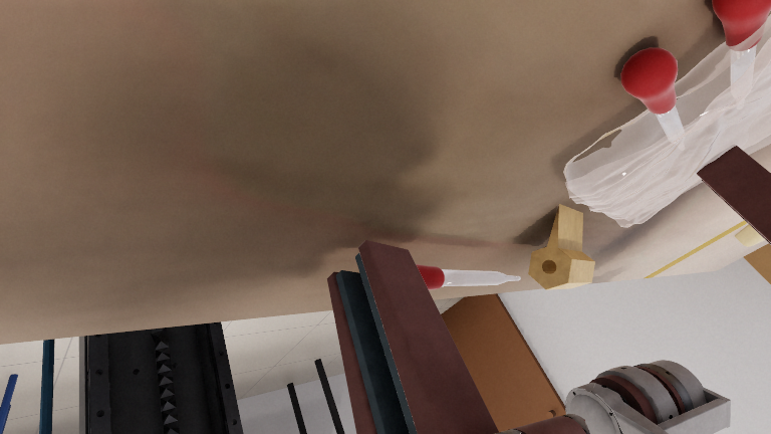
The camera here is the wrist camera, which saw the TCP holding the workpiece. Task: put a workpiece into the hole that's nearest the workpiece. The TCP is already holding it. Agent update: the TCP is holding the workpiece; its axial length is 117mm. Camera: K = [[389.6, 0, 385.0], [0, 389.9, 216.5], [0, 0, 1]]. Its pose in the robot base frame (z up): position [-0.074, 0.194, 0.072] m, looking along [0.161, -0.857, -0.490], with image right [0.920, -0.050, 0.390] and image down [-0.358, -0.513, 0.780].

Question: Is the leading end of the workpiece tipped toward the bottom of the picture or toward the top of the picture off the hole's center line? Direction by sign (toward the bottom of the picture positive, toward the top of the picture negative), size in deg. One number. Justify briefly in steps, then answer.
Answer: Leading end at (518, 278)
50 mm back along its center line: (472, 278)
If it were straight, that would be at (472, 278)
The difference has a component of 0.2 px toward the top of the picture
At about 2.17 px/mm, that's 0.2 / 2.17 = 0.1 mm
Its tail end leans asin(0.1 / 50) = 0° that way
Answer: 0
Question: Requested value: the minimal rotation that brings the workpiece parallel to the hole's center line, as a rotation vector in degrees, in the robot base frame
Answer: [0, 0, 0]
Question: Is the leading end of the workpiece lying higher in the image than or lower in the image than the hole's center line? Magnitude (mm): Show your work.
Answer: Leading end at (518, 278), hole at (549, 267)
Gap along the axis ≈ 1.4 mm
Pushed straight in, it lands at (519, 278)
Its miss has a component of 12.1 px toward the bottom of the picture
Scale that way ≈ 1.84 px/mm
Offset = 12.1 / 1.84 = 6.6 mm
Answer: 6.6 mm lower
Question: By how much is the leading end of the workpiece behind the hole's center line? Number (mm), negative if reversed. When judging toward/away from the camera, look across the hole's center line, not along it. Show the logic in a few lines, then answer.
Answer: Leading end at (518, 278), hole at (549, 267)
Gap along the axis ≈ 1.4 mm
Pushed straight in, it lands at (519, 278)
Its miss has a component of 29.8 px away from the viewer
Scale that way ≈ 1.8 px/mm
Offset = 29.8 / 1.8 = 16.6 mm
Answer: +16.6
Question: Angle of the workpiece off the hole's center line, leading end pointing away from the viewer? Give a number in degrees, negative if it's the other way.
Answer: 0
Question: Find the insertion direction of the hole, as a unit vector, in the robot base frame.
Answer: [0.70, -0.71, 0.00]
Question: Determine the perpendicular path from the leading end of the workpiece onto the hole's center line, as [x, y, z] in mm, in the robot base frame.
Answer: [12.4, 12.2, 3.8]
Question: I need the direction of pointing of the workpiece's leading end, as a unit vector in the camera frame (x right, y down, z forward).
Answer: [0.68, 0.12, 0.72]
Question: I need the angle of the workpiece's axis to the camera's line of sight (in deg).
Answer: 24
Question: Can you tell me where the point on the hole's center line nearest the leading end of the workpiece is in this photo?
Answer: (548, 266)
